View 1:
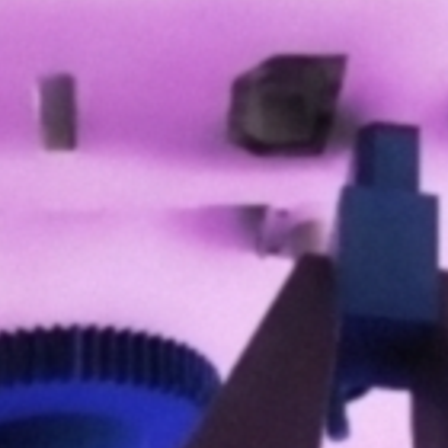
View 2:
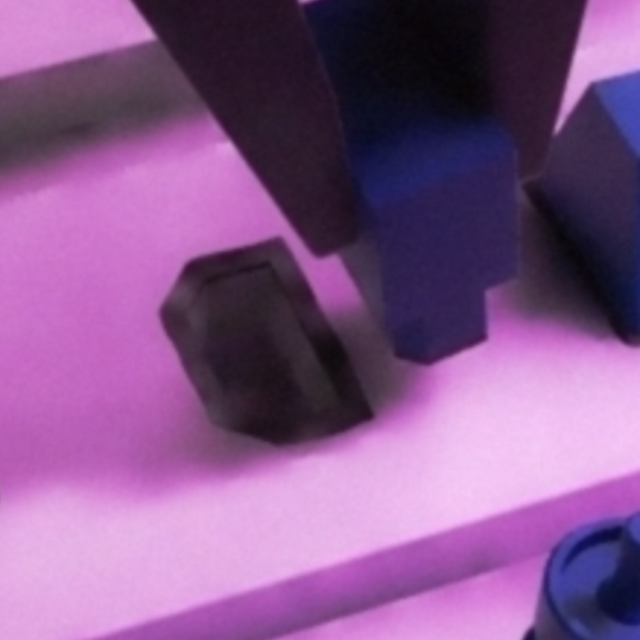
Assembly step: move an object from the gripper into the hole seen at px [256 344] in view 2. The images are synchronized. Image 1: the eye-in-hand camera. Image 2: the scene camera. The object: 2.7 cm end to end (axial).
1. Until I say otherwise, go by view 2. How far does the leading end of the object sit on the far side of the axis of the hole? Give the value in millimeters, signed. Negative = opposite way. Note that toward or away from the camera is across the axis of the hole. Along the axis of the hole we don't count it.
2.8

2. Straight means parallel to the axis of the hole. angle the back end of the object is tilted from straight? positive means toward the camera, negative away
+6.6°

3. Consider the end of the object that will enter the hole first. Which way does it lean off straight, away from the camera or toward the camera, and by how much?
Away from the camera, 6.6°

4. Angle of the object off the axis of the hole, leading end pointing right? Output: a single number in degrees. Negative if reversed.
7.6

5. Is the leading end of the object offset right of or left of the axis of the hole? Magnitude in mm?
12.8 mm right

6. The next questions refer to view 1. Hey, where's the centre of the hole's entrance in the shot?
(283, 108)

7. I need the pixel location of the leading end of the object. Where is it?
(381, 156)

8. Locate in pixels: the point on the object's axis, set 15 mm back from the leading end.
(377, 261)

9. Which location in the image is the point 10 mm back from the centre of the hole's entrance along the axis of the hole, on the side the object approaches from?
(290, 175)

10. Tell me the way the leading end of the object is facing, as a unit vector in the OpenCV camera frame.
[0.06, -0.76, 0.65]

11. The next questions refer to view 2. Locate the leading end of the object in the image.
(406, 288)

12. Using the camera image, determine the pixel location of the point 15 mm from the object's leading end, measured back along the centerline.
(395, 179)

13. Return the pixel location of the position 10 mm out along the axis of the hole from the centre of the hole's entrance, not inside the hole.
(259, 268)

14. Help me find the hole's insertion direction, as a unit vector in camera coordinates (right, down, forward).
[0.00, 0.57, 0.82]

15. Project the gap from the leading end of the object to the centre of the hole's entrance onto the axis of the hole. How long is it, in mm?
5.7 mm

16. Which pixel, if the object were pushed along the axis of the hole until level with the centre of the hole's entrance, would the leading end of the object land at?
(401, 330)

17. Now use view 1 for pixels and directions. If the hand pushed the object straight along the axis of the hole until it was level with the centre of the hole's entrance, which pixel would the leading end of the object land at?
(374, 119)

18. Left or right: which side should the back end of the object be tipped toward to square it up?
Right

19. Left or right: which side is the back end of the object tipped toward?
Left
